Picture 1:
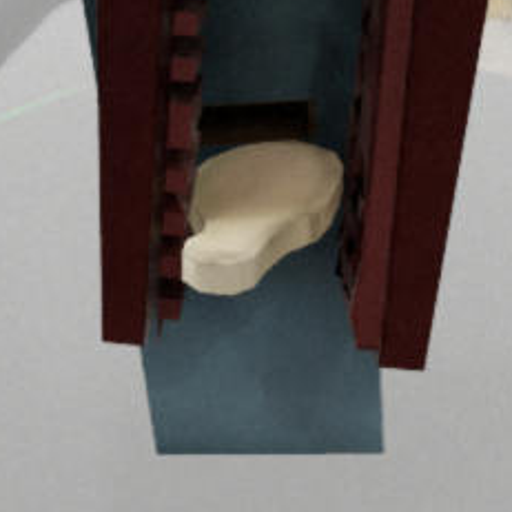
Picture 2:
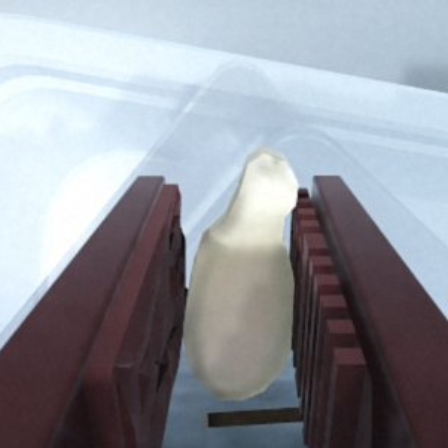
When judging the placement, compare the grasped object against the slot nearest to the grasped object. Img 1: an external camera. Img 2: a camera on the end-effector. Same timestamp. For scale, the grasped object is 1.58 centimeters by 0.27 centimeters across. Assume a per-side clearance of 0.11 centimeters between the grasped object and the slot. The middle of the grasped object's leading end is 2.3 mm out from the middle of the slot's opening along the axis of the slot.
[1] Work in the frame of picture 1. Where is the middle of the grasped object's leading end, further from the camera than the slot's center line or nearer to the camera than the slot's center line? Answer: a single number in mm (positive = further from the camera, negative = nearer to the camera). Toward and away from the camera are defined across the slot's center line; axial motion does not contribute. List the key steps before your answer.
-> Picture 1: leading end at (275, 152), slot at (229, 124)
Picture 2: leading end at (233, 395), slot at (269, 416)
Let g be the gap along the axis, d the offset away from picture 1's camera, and s the offset to the right in picture 1
s ≈ 5.2 mm
In picture 1 it looks 2.6 mm out along the axis: 0.46 g + 0.89 d - 0.04 s = 2.6
In picture 2 it looks 2.8 mm out along the axis: 0.91 g + 0.42 d - 0.03 s = 2.8
Solving: g = 2.4 mm, d = 1.9 mm
Answer: 1.9

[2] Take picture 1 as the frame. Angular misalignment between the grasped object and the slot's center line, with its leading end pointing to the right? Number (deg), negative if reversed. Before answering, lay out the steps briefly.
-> Leading end at (275, 152)
30 mm back along its center line: (233, 258)
If it were straight, that would be at (273, 315)
The difference has a component of 43.4 px to the left
At about 11.51 px/mm, that's 43.4 / 11.51 = 3.8 mm
Its back end leans asin(3.8 / 30) = 7° that way, so its leading end points to the right
Answer: 7

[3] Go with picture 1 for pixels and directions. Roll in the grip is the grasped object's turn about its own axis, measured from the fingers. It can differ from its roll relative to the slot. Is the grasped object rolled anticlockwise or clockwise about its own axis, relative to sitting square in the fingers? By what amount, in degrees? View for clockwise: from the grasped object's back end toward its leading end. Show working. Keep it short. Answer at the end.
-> Across its leading end, its midline runs from (241, 154) to (309, 150)
Square in the fingers, that would run from (241, 148) to (309, 156)
So it's rolled about 10° anticlockwise
Answer: anticlockwise, 10°

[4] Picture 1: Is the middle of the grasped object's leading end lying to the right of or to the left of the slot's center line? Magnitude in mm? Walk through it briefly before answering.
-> Leading end at (275, 152), slot at (229, 124)
Gap along the axis ≈ 2.3 mm
Pushed straight in, it lands at (275, 142)
Its miss has a component of 46.6 px to the right
Scale that way ≈ 8.9 px/mm
Offset = 46.6 / 8.9 = 5.2 mm
Answer: right, 5.2 mm

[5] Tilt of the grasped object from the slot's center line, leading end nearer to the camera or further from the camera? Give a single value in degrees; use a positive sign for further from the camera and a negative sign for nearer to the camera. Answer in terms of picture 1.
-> 10
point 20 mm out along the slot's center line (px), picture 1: (221, 218)
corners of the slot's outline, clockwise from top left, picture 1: (148, 111), (308, 99), (311, 138), (153, 148)
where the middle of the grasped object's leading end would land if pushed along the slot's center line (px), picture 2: (233, 410)
